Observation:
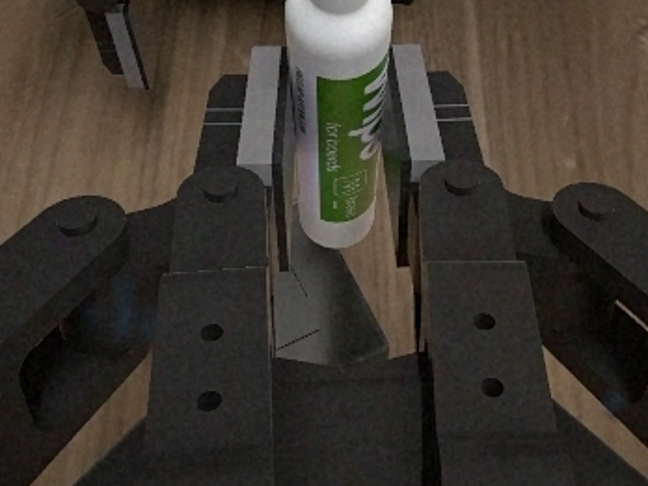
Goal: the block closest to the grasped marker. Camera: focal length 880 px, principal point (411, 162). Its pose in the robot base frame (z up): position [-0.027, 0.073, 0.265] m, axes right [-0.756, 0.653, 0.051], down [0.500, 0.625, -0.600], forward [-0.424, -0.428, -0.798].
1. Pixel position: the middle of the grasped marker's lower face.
(336, 213)
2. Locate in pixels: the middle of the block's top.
(255, 303)
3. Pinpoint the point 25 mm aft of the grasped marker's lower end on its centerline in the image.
(337, 173)
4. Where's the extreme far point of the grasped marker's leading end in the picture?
(332, 179)
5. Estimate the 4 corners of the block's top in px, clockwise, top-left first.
(125, 262), (309, 192), (392, 346), (191, 437)
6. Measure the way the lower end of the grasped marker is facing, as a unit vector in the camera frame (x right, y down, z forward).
[-0.08, 0.40, 0.91]
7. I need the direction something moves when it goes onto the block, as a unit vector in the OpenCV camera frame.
[-0.05, 0.60, 0.80]
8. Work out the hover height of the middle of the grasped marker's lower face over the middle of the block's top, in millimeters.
29
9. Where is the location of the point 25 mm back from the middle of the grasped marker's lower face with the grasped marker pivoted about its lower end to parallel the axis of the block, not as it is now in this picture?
(334, 151)
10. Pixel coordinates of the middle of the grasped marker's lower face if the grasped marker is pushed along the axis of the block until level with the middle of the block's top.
(338, 272)
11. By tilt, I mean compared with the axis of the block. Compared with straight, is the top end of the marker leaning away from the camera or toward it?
Toward
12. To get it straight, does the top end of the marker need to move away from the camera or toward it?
Away
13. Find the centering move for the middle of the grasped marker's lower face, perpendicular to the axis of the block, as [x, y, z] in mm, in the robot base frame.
[22.5, -6.5, 0.0]
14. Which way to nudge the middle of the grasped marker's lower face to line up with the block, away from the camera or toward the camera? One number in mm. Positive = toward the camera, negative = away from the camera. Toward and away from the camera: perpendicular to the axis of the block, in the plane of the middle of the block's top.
6
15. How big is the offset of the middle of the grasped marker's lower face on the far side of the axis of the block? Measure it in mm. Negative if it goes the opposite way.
6
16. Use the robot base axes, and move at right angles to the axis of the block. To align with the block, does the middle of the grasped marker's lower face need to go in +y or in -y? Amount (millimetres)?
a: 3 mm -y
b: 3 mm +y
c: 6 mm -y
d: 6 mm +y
c
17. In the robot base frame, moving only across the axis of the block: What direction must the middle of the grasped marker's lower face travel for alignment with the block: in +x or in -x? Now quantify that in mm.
22 mm +x
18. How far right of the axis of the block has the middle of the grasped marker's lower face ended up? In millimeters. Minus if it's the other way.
23
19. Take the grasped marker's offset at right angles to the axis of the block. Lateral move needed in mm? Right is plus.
-23 mm
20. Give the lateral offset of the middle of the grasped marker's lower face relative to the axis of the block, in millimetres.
23
